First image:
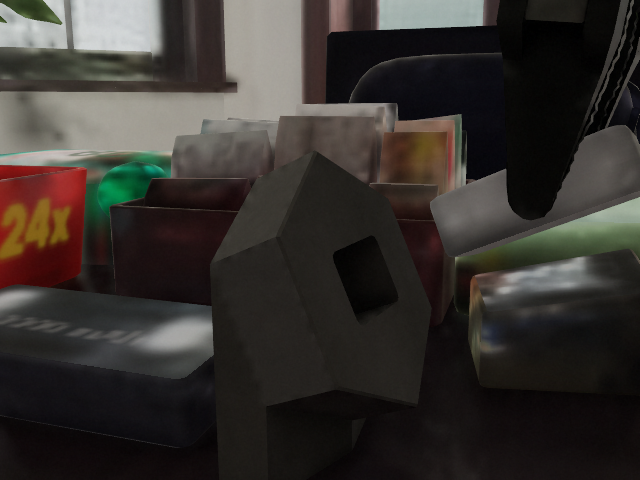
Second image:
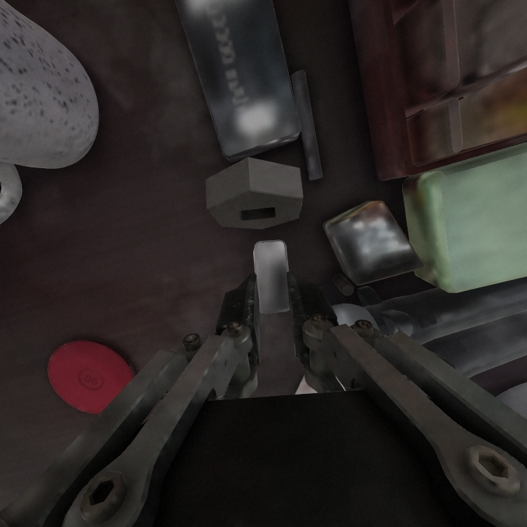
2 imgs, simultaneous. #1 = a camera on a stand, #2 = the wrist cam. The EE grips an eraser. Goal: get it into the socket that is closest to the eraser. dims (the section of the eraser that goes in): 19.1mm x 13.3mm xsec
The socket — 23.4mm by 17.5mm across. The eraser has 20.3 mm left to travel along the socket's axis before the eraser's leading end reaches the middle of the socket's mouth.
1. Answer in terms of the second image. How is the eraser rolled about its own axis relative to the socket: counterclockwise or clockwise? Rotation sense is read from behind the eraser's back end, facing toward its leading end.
Clockwise
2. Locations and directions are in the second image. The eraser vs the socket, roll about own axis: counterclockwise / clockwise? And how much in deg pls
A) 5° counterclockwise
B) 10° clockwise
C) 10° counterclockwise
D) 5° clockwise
B
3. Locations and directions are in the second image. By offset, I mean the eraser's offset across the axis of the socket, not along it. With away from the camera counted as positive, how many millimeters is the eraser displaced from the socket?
-4.1 mm
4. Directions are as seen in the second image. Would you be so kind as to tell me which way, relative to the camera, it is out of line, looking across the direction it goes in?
Toward the camera
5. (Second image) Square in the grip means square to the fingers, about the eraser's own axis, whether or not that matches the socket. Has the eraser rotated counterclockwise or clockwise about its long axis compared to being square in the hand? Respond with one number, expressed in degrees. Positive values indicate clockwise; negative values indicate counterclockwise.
8
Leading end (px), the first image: (447, 230)
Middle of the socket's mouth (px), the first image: (367, 278)
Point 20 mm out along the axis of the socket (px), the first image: (444, 251)
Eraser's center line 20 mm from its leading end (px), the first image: (533, 198)
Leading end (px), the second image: (268, 242)
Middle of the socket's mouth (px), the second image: (257, 214)
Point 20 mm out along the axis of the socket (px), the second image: (259, 244)
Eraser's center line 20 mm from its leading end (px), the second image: (271, 275)
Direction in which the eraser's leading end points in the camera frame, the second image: [-0.08, -0.98, 0.18]
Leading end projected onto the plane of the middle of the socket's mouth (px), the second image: (266, 211)
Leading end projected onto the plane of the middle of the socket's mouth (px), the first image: (372, 257)
